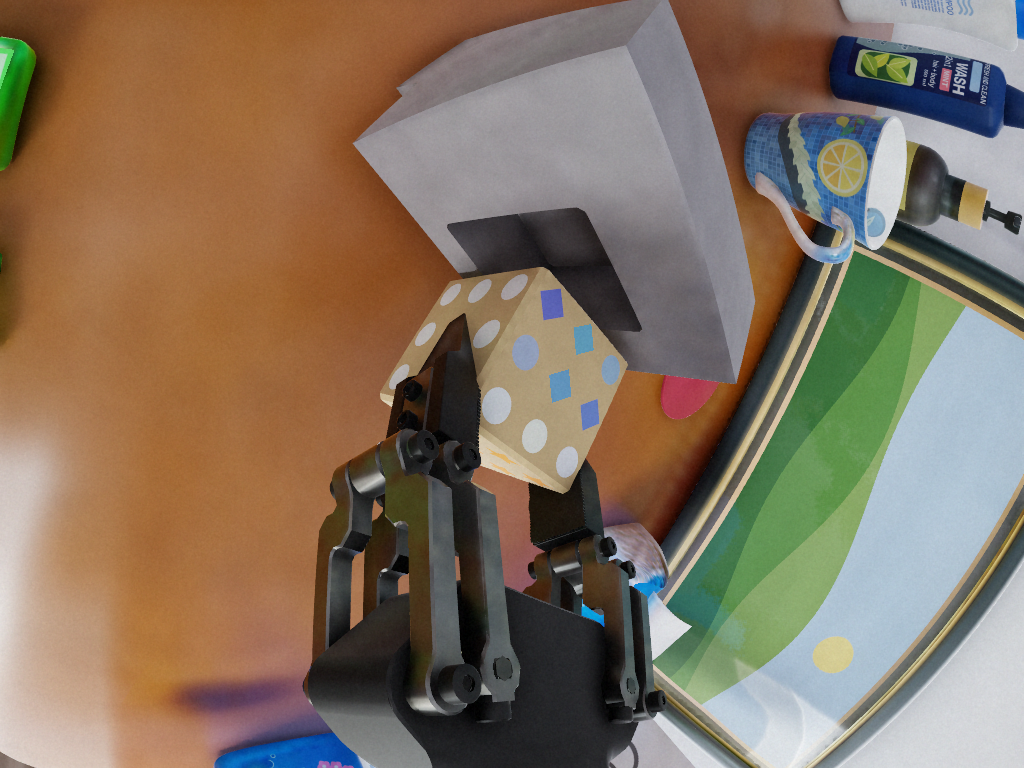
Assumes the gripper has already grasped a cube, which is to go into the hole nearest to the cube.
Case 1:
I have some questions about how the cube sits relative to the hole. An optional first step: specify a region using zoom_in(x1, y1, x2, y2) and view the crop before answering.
zoom_in(390, 60, 790, 460)
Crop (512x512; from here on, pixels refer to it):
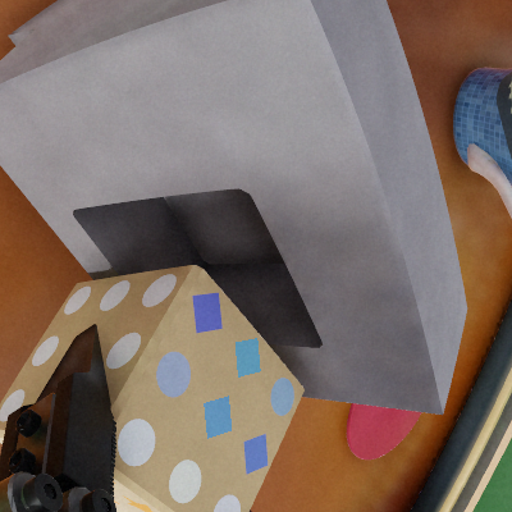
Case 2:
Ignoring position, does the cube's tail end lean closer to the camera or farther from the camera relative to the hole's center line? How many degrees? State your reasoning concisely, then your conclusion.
Leading end at [190, 331]
30 mm back along its center line: [141, 419]
If it were straight, that would be at [144, 418]
The difference has a component of 2.5 px farther from the camera
At about 1.28 px/mm, that's 2.5 / 1.28 = 2.0 mm
Its tail end leans asin(2.0 / 30) = 4° that way, so its leading end points closer to the camera
Final answer: 4 deg farther
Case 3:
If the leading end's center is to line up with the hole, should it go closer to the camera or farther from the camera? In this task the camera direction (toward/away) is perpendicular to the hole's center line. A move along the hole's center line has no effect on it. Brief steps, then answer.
Leading end at [190, 331], hole at [198, 277]
Gap along the axis ≈ 3.2 mm
Pushed straight in, it lands at [194, 322]
Its miss has a component of 41.5 px farther from the camera
Scale that way ≈ 1.94 px/mm
Offset = 41.5 / 1.94 = 21.4 mm
Final answer: closer
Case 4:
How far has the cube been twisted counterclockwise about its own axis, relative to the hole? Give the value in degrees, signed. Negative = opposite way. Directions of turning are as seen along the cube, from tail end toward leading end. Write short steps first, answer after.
Across its leading end, its midline runs from [131, 270] to [240, 383]
Matched to the hole, that would run from [143, 269] to [228, 382]
So it's rolled about 10° counterclockwise
Final answer: 10
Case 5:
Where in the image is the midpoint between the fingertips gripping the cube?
[150, 383]
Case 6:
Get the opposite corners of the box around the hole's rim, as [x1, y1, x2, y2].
[69, 187, 325, 348]
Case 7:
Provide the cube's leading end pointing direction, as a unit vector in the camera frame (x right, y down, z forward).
[0.45, -0.84, 0.30]
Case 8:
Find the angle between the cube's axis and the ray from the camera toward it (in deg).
64
